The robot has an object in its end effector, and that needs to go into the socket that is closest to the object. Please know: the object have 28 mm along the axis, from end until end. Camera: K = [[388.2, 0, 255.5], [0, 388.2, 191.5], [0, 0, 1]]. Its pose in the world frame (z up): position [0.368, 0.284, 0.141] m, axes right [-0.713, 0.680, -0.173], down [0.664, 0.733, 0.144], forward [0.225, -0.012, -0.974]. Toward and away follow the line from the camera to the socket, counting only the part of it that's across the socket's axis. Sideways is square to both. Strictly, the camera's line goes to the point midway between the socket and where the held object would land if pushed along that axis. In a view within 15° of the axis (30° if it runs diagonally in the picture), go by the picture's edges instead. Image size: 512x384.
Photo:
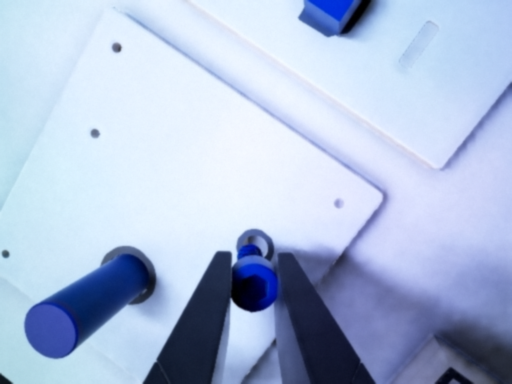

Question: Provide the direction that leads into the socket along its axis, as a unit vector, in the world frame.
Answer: [0.00, 0.00, -1.00]

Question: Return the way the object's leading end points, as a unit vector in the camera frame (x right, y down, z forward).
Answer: [-0.05, -0.12, 0.99]

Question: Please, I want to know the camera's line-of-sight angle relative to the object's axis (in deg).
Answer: 16°

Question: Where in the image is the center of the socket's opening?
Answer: (255, 248)

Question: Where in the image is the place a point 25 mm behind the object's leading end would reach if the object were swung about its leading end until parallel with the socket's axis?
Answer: (231, 285)

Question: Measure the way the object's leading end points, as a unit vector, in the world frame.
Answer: [0.18, -0.14, -0.97]

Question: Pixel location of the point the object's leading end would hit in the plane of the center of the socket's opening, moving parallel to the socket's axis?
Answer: (254, 248)

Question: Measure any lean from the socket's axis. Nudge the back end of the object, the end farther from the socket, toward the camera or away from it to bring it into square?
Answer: Away from it

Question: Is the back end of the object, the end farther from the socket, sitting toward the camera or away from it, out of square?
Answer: Toward the camera

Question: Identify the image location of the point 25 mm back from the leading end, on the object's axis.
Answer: (253, 283)

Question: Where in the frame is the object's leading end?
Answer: (249, 256)

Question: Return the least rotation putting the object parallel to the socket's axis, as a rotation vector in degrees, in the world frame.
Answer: [8, 10, 0]

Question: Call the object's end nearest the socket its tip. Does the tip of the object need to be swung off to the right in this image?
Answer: Yes.
